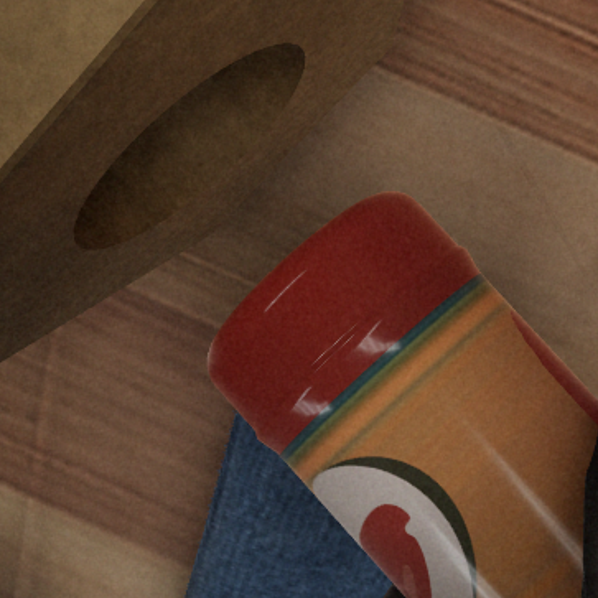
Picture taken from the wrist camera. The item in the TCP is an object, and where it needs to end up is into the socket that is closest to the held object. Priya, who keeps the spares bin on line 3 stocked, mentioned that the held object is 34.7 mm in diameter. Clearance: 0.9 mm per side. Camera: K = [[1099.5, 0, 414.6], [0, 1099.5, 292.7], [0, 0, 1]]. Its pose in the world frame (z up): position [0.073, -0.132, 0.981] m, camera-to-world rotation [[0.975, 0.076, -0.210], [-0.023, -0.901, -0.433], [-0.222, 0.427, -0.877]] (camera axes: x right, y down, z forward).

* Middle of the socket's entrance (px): (194, 150)
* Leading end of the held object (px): (297, 270)
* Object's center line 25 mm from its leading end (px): (432, 419)
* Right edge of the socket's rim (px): (305, 53)
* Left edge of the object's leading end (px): (201, 356)
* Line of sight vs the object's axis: 80.9°
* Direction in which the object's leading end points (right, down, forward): [-0.67, -0.74, 0.07]
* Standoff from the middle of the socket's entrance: 19.3 mm
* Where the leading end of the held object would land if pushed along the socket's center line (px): (195, 157)
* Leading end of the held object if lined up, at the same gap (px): (298, 265)
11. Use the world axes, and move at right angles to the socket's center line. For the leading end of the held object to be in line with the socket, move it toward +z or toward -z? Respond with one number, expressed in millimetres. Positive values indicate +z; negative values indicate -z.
+2.0
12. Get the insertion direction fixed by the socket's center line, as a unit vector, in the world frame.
[-0.72, 0.66, -0.22]
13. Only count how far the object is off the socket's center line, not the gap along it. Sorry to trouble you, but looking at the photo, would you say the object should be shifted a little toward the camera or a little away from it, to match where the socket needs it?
toward
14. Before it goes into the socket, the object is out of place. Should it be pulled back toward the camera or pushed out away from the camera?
Pulled back
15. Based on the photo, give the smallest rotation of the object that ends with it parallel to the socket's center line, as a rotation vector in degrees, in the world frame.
[0, 0, -1]
